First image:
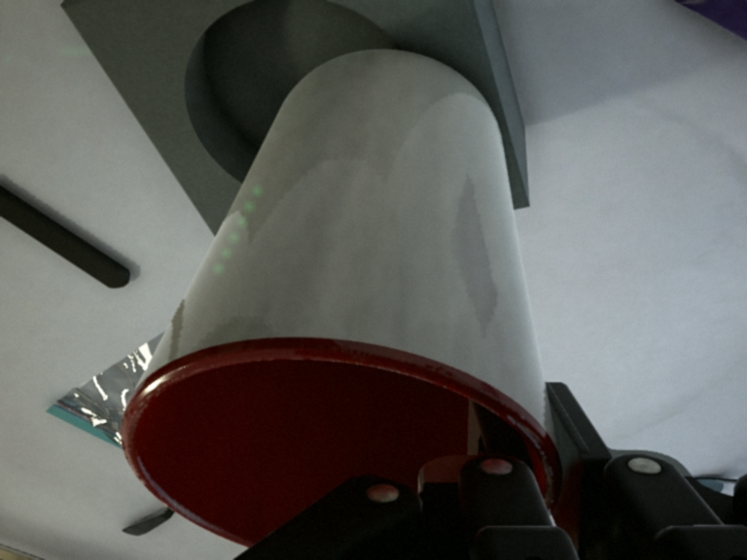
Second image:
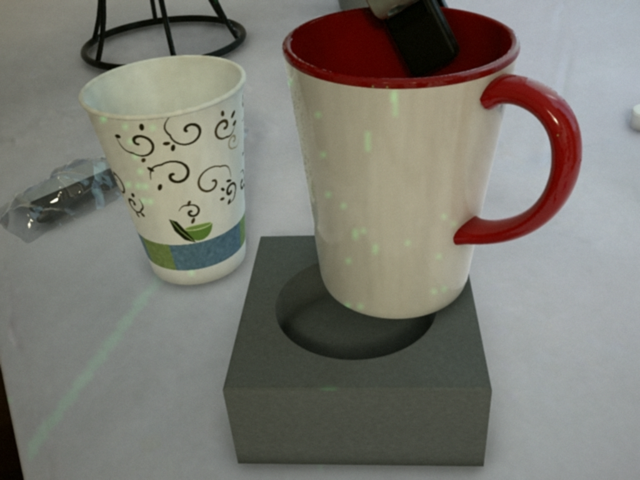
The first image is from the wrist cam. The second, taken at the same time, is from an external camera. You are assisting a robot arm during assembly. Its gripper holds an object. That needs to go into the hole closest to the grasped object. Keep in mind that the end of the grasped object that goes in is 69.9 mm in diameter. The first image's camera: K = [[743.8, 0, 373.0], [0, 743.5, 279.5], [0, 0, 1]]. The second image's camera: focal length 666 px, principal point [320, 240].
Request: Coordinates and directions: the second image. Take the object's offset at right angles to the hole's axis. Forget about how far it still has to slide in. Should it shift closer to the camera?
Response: Yes
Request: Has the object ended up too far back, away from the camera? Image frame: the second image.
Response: Yes
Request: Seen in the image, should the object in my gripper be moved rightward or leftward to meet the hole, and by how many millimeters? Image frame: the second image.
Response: Leftward, 17.3 mm
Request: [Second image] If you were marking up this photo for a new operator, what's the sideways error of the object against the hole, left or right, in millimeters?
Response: Right, 17.3 mm
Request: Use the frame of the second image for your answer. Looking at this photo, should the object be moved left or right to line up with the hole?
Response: It should be moved left.
